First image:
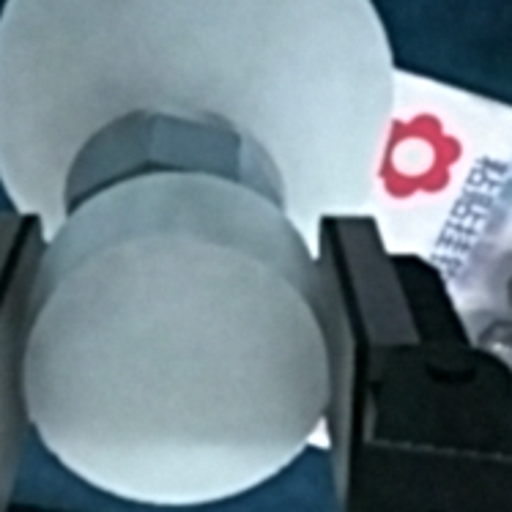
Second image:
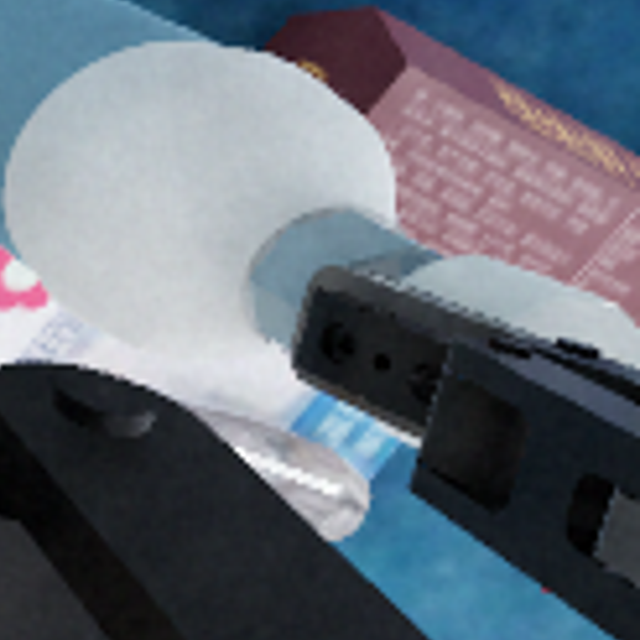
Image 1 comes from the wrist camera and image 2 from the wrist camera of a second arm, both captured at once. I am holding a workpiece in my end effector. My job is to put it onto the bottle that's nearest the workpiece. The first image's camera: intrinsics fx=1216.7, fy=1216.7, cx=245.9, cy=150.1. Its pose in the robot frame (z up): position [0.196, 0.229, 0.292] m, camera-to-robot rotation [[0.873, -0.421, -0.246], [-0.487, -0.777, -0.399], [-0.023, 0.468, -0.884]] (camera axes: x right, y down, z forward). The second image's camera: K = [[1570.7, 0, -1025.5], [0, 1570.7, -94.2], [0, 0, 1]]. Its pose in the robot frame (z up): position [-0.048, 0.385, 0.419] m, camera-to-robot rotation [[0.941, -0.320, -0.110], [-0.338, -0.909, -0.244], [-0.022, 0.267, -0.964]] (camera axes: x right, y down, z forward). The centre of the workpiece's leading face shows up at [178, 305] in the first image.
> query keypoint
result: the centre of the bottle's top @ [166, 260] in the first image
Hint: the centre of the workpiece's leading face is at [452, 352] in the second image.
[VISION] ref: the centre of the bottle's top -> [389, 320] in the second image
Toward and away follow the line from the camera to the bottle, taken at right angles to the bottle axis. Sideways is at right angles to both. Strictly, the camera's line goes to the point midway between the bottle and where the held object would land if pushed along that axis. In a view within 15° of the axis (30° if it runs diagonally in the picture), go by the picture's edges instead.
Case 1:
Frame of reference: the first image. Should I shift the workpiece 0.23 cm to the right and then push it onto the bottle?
No. That move goes the wrong way. Tilt the workpiece's rear end 3° to the left and 7° away from the viewer, pivoting on its leading end. Move the workpiece 0.23 cm to the left. Then guide it straight on.
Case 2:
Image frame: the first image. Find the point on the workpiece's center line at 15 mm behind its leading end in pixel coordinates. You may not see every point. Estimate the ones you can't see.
[177, 367]
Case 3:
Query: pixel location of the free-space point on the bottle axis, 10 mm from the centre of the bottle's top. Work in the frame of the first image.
[159, 304]
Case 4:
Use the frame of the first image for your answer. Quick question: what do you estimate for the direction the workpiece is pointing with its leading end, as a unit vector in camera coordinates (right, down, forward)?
[-0.04, -0.36, 0.93]
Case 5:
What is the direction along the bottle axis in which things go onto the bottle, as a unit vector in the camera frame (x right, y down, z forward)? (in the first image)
[0.02, -0.47, 0.88]
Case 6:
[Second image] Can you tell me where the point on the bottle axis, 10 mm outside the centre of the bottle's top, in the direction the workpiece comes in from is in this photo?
[437, 349]
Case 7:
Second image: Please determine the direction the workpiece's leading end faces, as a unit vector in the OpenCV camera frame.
[-0.06, -0.16, 0.98]
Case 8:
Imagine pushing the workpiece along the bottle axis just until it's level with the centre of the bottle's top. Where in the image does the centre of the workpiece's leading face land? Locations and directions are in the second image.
[402, 321]
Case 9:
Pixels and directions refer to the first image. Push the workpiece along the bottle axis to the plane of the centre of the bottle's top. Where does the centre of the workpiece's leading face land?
[184, 259]
